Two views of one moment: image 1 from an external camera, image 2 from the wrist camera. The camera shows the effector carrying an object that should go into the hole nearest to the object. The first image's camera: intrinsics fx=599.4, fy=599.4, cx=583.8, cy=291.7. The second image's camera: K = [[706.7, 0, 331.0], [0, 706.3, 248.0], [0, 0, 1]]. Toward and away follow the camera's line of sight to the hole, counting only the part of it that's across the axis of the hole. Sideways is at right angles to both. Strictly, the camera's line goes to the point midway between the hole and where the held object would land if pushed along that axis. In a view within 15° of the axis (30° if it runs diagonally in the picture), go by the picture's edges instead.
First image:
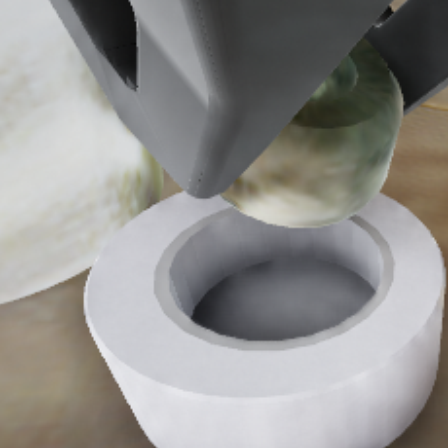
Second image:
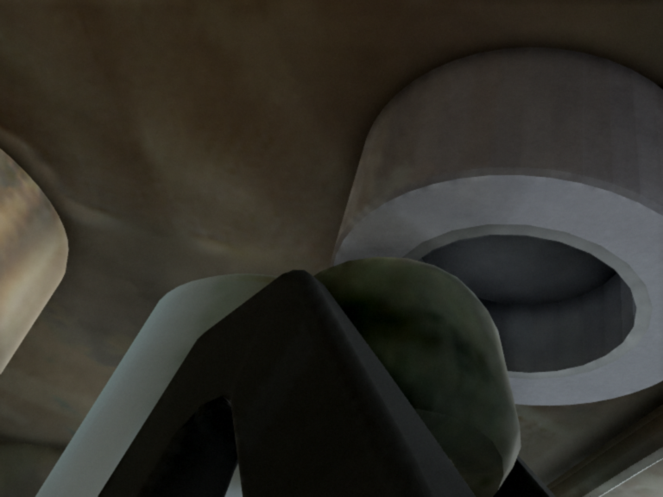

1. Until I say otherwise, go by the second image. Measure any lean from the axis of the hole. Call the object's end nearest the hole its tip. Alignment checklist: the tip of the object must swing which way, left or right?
right
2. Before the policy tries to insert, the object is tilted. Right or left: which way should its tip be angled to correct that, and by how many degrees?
Right, 12 degrees
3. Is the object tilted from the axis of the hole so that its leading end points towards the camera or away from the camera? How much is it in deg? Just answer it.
away, 10°
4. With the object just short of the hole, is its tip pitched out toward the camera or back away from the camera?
Back away from the camera
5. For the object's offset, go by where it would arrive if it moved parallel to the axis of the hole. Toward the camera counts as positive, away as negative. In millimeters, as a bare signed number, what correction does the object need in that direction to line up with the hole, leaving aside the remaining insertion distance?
-1.2
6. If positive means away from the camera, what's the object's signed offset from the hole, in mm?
-1.2 mm
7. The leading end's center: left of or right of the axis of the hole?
left
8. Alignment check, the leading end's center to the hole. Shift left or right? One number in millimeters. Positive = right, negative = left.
13.5
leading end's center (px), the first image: (294, 163)
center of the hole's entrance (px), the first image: (282, 266)
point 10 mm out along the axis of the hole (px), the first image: (271, 205)
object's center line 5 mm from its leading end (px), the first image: (296, 137)
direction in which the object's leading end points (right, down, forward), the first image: [-0.43, 0.51, 0.75]
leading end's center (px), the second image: (380, 335)
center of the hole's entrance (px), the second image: (512, 311)
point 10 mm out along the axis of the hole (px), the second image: (506, 390)
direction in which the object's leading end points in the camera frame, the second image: [0.01, -0.64, 0.77]
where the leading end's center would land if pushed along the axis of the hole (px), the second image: (391, 285)
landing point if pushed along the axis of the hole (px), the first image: (299, 201)
